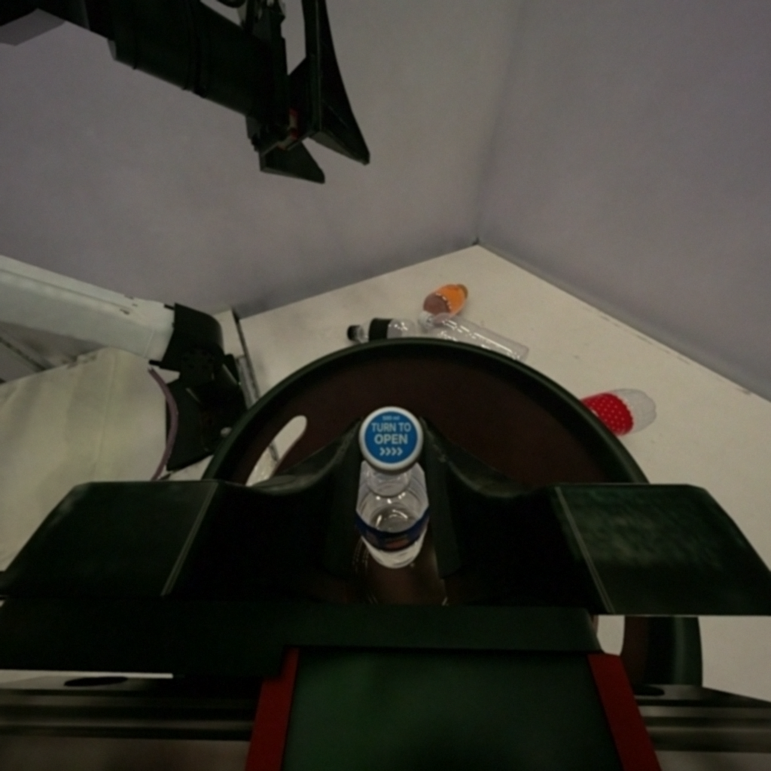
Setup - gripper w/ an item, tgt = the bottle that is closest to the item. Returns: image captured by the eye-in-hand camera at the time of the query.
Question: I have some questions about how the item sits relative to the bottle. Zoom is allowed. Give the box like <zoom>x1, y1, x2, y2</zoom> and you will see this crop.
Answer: <zoom>310, 400, 440, 530</zoom>
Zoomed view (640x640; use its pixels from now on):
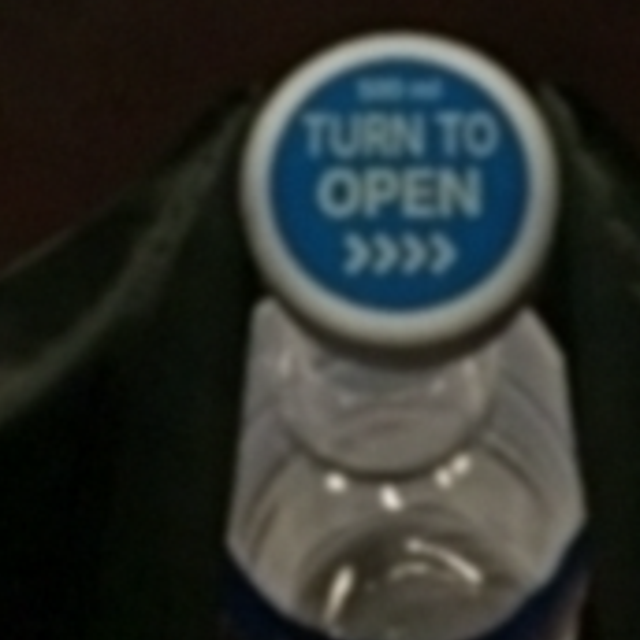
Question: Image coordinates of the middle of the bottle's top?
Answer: x=377, y=308
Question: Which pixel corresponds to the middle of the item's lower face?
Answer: x=402, y=218
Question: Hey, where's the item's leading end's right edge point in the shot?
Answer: x=551, y=203
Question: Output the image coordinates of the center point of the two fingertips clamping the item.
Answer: x=400, y=76
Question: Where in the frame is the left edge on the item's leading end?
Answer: x=253, y=233
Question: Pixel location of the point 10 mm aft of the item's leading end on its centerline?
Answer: x=400, y=193
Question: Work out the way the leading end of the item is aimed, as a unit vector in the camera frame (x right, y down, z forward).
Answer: [0.05, 0.44, 0.90]
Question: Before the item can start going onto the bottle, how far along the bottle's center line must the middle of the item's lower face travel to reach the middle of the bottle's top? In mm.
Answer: 30 mm
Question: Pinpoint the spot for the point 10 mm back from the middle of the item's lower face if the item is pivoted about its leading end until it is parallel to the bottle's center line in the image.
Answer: x=399, y=169
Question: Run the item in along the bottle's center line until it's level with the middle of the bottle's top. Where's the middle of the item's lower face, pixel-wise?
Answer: x=411, y=338
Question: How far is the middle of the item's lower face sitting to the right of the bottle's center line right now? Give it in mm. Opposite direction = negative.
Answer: 4
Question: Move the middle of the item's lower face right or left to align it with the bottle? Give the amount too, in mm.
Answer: 4 mm left
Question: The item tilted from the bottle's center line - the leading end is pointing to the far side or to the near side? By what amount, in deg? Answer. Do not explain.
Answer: 14 degrees to the far side
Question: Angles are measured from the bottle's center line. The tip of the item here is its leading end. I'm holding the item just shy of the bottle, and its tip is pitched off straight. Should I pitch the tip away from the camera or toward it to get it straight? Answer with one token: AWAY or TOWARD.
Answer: TOWARD
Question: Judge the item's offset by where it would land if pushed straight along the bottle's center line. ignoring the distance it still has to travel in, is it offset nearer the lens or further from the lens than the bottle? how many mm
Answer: nearer the lens, 4 mm
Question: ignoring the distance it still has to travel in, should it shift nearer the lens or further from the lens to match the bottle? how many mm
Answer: further from the lens, 4 mm
